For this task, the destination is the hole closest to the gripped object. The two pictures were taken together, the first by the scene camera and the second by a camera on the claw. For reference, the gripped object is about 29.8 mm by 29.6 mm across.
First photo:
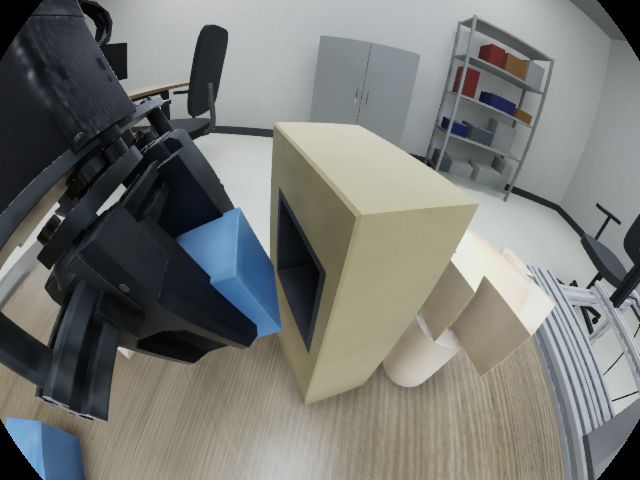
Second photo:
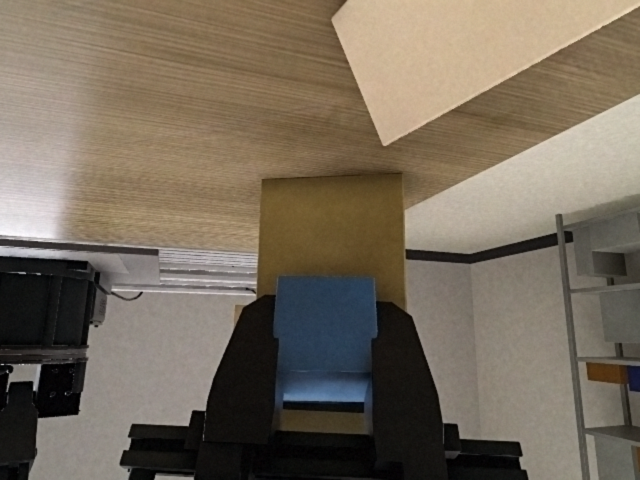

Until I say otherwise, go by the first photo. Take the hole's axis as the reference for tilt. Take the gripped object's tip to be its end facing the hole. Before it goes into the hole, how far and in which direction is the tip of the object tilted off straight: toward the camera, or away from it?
23° toward the camera
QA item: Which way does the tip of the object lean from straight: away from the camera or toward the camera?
The tip leans 23° toward the camera.
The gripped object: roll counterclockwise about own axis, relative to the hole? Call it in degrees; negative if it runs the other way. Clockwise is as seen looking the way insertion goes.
2
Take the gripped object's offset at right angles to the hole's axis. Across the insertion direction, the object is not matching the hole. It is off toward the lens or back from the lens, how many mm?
Back from the lens, 2.3 mm.
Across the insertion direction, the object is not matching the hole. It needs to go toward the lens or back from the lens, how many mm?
Toward the lens, 2.3 mm.
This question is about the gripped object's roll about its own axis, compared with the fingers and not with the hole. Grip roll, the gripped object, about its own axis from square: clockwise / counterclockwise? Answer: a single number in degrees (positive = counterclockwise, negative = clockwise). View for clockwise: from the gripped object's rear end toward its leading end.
1
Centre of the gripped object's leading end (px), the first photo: [259, 268]
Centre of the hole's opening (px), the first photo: [292, 272]
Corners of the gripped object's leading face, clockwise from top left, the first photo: [239, 205], [274, 264], [282, 331], [235, 274]
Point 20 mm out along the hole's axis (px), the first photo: [228, 283]
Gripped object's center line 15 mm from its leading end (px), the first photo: [218, 282]
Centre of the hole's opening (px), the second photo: [318, 354]
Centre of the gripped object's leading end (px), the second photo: [324, 357]
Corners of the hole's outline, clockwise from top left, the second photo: [275, 308], [365, 308], [365, 405], [272, 401]
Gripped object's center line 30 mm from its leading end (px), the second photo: [325, 321]
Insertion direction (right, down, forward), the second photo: [0.17, 0.20, 0.96]
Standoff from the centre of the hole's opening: 9.7 mm
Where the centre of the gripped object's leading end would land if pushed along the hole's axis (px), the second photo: [328, 355]
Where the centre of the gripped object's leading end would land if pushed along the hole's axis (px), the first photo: [289, 263]
